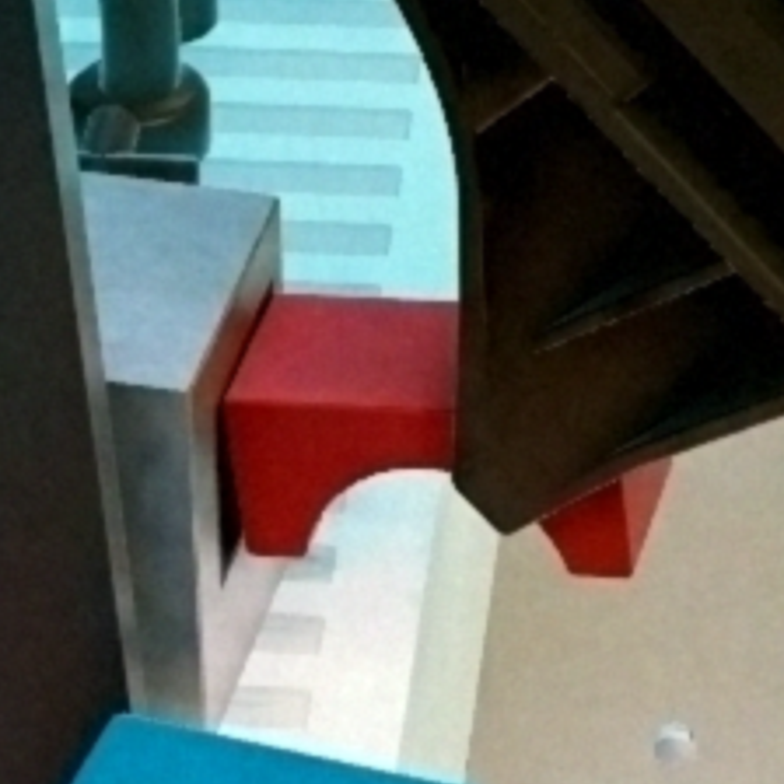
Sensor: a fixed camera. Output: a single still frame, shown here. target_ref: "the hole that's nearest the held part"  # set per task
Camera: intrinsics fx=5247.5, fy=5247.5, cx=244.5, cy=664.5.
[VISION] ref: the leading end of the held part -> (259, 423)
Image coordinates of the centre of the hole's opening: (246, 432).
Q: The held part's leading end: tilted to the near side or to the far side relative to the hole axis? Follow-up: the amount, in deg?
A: 4 degrees to the far side

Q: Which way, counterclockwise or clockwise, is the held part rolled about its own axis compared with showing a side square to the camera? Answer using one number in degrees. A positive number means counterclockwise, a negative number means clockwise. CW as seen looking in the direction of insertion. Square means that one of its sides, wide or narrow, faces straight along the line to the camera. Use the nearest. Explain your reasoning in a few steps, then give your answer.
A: Across its leading end, its midline runs from (247, 344) to (271, 500)
Square to the camera, that would run from (264, 328) to (254, 518)
So it's rolled about 35° counterclockwise
=> +35

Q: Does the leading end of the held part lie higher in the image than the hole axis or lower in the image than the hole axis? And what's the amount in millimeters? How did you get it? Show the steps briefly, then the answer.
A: Leading end at (259, 423), hole at (246, 432)
Gap along the axis ≈ 2.0 mm
Pushed straight in, it lands at (246, 421)
Its miss has a component of 11.0 px toward the top of the picture
Scale that way ≈ 6.58 px/mm
Offset = 11.0 / 6.58 = 1.7 mm
=> 1.7 mm higher

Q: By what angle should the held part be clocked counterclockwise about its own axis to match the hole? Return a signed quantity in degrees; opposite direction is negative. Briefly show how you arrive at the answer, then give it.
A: Across its leading end, its midline runs from (247, 344) to (271, 500)
Matched to the hole, that would run from (246, 345) to (272, 499)
So it's rolled about 1° clockwise
=> +1

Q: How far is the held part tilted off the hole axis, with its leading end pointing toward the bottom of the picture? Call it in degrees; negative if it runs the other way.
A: +5

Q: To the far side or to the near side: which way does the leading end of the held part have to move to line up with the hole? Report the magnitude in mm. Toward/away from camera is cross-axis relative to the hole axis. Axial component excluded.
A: Unclear from this view: probably between 5.0 mm to the near side and 6.0 mm to the far side. A closer look or another angle would help.
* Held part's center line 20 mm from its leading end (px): (386, 429)
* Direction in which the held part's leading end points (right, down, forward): [-0.95, -0.06, 0.29]
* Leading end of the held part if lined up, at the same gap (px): (259, 434)
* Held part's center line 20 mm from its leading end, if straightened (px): (387, 440)
